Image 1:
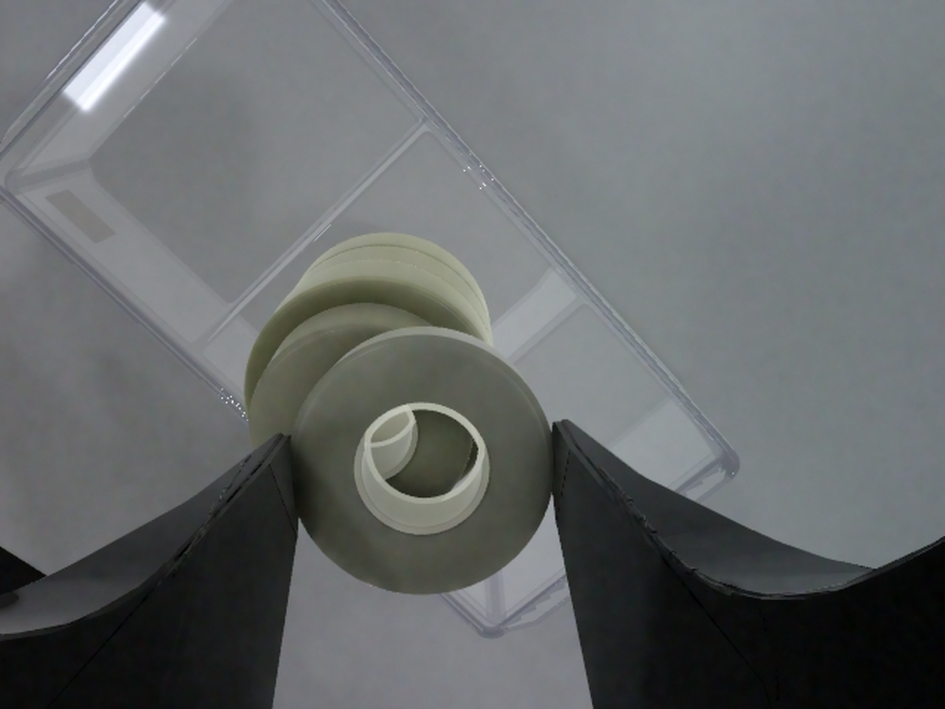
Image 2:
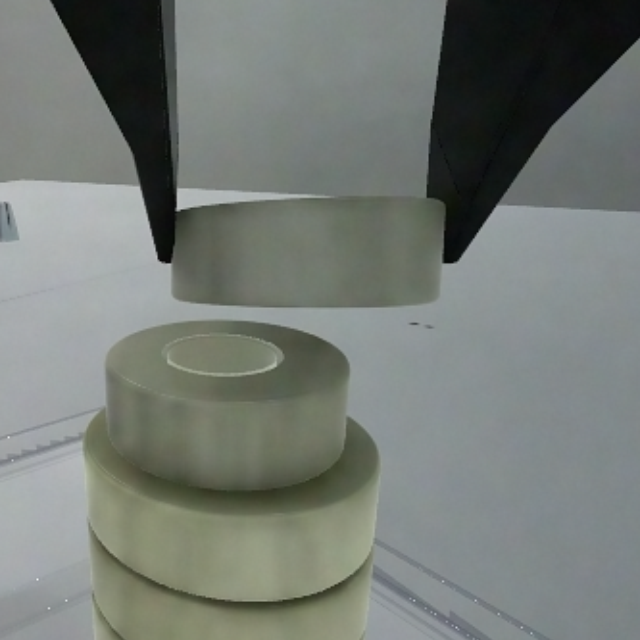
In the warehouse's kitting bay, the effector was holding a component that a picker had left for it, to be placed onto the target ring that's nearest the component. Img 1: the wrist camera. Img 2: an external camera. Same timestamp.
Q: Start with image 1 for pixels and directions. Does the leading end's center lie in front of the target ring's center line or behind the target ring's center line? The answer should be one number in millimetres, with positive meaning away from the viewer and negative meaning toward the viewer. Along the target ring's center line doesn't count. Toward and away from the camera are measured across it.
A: -5
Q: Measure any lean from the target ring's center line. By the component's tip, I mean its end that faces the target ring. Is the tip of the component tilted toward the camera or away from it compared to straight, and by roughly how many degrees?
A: Away from the camera, 12°
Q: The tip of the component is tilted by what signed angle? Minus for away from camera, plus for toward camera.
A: -12°
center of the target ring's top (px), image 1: (360, 433)
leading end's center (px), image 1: (424, 445)
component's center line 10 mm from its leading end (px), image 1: (423, 457)
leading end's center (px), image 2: (295, 300)
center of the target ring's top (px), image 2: (220, 352)
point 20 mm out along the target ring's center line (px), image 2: (222, 256)
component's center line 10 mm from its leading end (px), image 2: (296, 248)
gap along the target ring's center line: 10 mm
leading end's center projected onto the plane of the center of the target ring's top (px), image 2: (292, 350)
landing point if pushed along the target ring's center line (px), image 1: (426, 423)
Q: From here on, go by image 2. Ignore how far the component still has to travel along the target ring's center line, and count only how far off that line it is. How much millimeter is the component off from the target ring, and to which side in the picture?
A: 14 mm to the right
